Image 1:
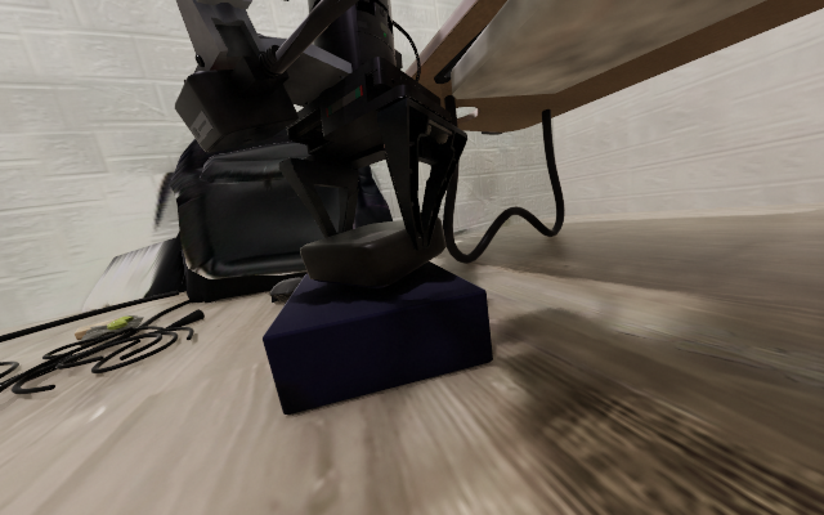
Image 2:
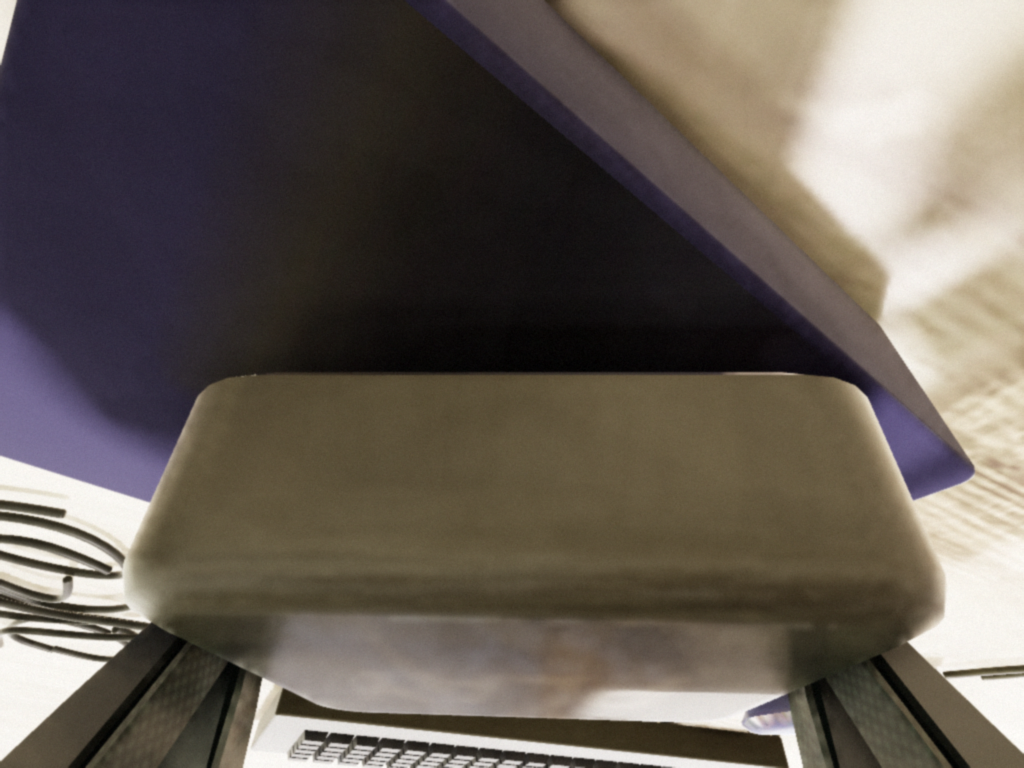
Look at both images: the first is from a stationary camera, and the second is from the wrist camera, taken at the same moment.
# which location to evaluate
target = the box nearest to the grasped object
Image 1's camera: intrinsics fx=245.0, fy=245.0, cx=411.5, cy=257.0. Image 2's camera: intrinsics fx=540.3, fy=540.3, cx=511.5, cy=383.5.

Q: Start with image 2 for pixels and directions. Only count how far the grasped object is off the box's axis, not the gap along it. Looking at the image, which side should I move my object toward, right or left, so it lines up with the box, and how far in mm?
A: Left, 17 mm
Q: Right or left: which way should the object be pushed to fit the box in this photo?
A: It should be pushed to the left.
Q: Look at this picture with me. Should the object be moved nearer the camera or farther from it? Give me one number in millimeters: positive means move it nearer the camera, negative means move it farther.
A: -3 mm
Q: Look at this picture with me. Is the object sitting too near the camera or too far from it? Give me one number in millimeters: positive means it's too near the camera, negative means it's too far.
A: +3 mm
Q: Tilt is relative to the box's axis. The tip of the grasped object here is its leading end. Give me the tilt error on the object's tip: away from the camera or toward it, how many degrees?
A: Toward the camera, 5.8°
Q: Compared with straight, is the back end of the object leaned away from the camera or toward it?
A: Away from the camera
